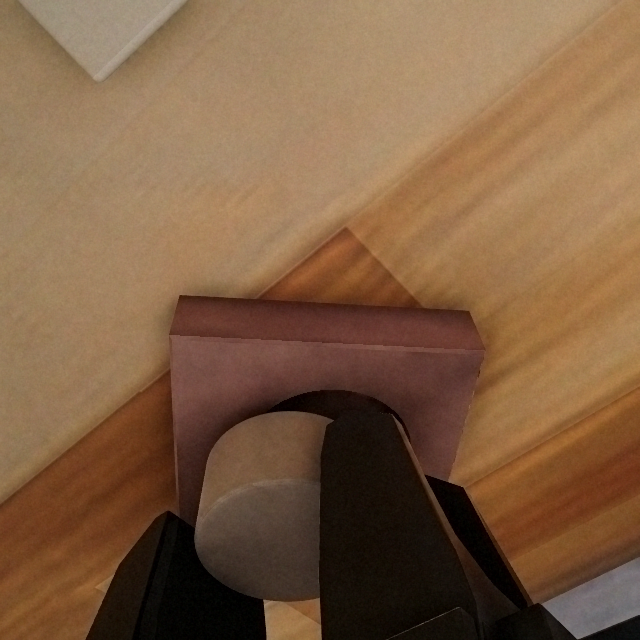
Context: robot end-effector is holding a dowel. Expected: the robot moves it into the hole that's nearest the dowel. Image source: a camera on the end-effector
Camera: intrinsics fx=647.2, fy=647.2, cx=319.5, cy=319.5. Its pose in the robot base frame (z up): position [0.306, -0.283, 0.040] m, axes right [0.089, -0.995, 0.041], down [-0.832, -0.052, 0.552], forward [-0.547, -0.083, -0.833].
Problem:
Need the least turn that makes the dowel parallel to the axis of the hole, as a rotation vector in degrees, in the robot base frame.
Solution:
[1, -1, 0]

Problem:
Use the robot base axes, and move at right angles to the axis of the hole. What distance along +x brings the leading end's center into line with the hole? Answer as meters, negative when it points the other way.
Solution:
0.0011

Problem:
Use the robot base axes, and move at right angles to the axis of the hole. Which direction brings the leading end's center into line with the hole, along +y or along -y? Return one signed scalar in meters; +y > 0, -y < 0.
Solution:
-0.0064

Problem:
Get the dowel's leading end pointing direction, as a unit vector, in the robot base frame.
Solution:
[-0.01, -0.02, -1.00]

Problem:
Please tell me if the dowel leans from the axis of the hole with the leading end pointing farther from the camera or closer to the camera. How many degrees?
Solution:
1° farther

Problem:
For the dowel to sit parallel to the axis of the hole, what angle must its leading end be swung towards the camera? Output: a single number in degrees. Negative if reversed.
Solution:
1

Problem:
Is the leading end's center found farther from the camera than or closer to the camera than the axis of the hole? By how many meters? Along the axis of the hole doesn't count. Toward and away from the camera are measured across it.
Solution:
0.0004 m farther

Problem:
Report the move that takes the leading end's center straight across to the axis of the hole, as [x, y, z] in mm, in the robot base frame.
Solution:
[1.1, -6.4, 0.0]

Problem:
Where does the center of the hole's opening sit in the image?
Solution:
x=328, y=453

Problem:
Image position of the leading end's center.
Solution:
x=290, y=472

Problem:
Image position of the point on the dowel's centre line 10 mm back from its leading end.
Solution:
x=288, y=521

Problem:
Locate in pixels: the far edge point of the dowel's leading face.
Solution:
x=293, y=527

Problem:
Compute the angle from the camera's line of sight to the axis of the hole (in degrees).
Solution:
45

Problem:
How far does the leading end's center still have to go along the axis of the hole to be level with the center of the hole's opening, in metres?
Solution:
0.0034 m
